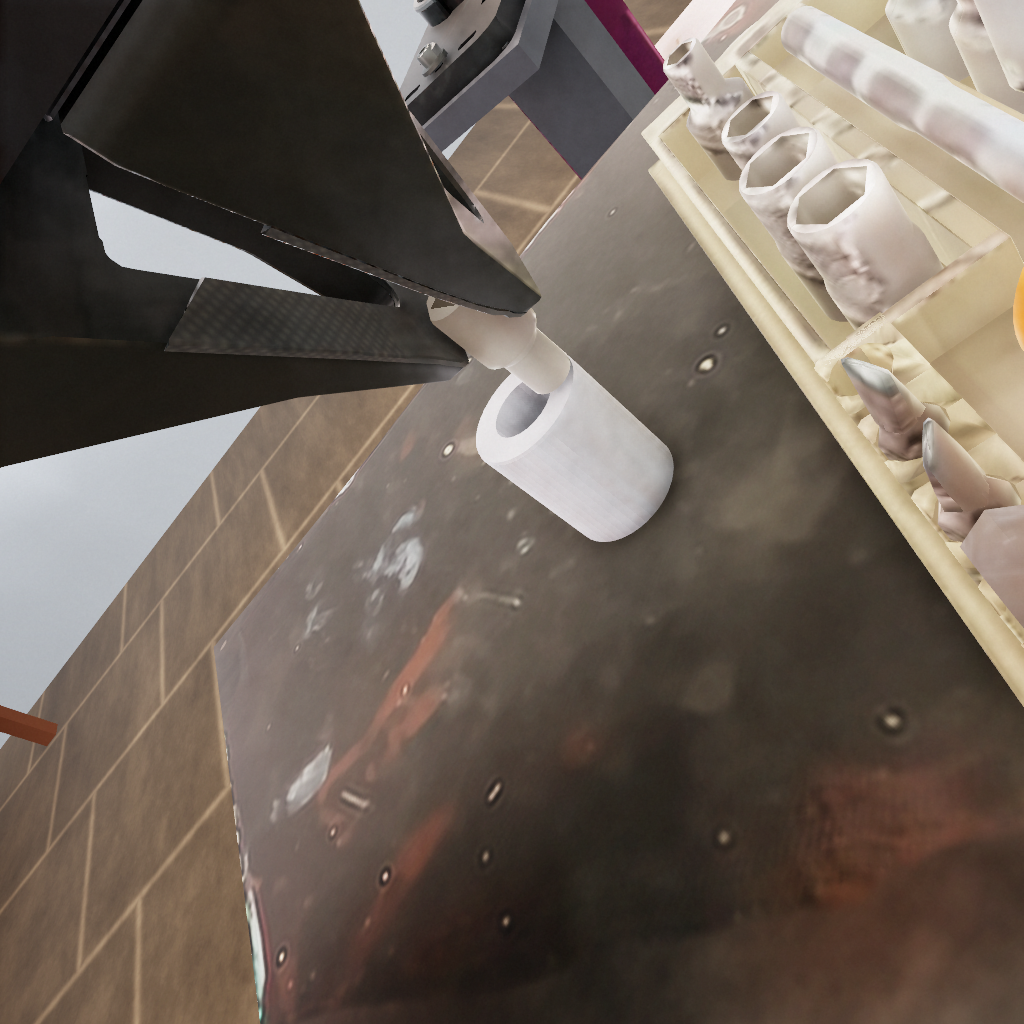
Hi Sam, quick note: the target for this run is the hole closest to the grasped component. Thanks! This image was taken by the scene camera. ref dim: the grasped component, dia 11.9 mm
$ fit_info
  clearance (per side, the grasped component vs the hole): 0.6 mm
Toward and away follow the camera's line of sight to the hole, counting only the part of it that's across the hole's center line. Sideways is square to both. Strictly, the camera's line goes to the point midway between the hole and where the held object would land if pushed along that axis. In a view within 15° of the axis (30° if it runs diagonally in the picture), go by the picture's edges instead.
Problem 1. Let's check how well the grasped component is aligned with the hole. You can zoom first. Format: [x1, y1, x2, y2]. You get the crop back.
[440, 280, 670, 510]
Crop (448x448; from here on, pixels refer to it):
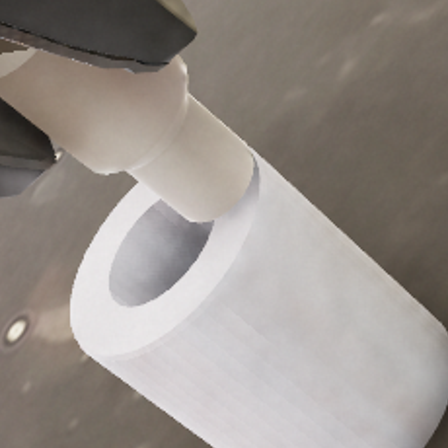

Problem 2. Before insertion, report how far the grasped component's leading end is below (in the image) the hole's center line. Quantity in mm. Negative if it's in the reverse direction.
-7.5

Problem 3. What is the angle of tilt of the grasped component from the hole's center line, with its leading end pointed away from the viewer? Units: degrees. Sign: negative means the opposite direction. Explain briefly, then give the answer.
If it were straight, the grasped component would be seen about 60° from end-on
It's seen about 55° from end-on
Its back end leans 60 - 55 = 5° toward the viewer, so its leading end points away from the viewer
Answer: +5

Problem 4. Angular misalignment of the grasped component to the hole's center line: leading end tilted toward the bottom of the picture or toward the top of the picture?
up

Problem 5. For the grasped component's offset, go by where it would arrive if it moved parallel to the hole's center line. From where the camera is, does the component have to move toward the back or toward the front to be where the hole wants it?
back

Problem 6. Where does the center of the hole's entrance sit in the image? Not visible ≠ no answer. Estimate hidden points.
(160, 245)

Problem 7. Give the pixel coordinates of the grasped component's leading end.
(218, 183)

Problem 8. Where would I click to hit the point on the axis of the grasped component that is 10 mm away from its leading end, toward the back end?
(145, 122)

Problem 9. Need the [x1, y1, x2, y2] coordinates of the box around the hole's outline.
[108, 185, 215, 307]

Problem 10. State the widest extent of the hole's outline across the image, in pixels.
146

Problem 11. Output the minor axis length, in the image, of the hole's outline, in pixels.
72

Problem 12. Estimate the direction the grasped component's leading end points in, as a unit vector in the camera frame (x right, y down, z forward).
[0.66, 0.41, 0.63]

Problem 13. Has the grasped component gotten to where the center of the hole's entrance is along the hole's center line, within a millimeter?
yes

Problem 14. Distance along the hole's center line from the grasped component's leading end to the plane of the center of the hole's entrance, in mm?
0.4 mm

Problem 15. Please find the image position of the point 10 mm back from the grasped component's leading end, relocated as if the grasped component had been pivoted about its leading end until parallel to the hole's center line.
(142, 116)

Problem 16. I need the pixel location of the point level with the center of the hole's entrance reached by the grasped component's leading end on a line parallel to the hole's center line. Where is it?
(222, 186)

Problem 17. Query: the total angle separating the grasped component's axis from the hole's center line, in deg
6
